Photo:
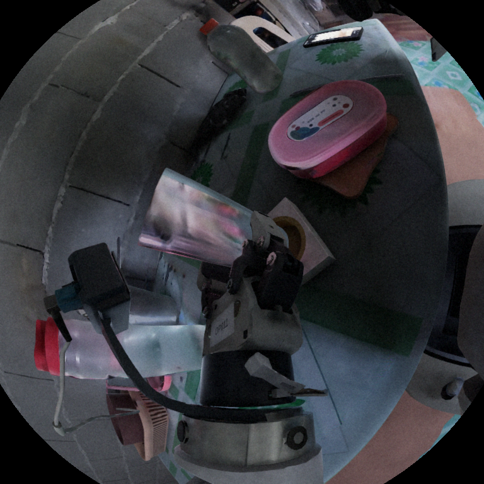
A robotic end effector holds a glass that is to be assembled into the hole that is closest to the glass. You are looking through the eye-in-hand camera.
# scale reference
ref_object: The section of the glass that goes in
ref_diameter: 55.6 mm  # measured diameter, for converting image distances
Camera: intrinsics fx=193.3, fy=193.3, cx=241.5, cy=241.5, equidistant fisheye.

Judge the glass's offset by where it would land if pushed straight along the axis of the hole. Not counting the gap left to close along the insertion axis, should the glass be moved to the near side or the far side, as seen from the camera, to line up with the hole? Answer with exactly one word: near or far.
far

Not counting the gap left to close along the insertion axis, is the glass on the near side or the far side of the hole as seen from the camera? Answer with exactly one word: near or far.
near

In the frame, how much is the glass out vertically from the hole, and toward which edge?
9.1 mm, toward the bottom edge

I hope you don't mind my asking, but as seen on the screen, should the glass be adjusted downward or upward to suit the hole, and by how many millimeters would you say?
Upward, 9.1 mm

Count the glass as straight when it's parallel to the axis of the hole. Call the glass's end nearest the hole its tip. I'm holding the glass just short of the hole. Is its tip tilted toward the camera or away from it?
Toward the camera.

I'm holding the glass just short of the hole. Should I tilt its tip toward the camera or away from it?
Away from the camera.

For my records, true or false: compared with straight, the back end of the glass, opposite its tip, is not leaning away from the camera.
False
